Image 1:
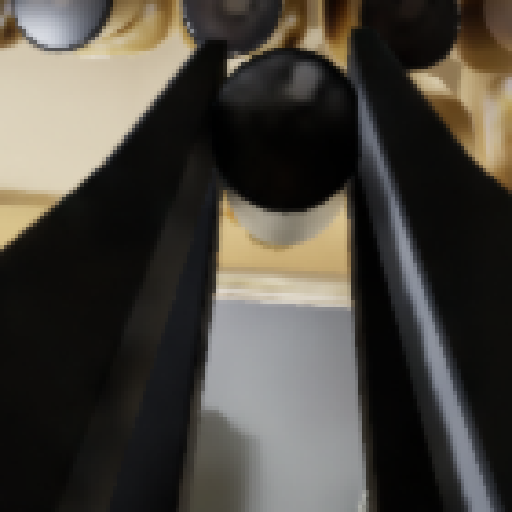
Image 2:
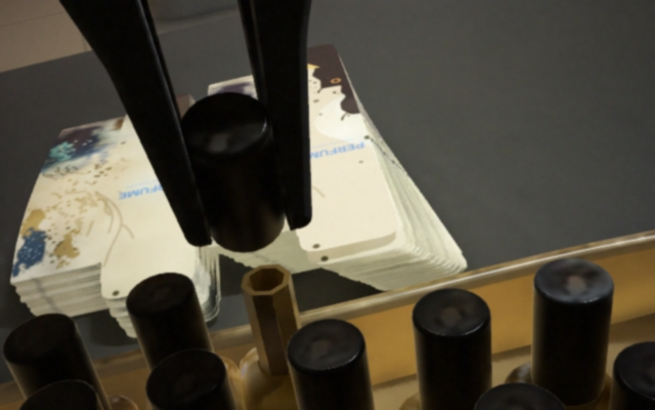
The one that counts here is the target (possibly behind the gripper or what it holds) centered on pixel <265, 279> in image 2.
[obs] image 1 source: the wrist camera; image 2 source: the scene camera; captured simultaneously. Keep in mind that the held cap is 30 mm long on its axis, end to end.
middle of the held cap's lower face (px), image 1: x=286, y=175
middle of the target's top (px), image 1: x=277, y=208
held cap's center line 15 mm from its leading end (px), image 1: x=286, y=152
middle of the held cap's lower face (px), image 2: x=247, y=221
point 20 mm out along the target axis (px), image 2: x=249, y=206
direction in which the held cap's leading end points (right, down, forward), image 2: [0.04, 0.59, 0.81]
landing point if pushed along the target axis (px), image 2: x=267, y=307
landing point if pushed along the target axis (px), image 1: x=287, y=136

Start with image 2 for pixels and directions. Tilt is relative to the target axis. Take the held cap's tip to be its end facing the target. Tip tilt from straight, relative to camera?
22° away from the camera.

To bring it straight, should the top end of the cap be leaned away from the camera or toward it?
Lean it 22 degrees away from the camera.

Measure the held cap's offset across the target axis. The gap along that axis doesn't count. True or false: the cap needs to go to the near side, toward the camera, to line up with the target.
False

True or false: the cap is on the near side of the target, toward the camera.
True

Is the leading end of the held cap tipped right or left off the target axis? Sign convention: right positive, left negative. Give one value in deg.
0
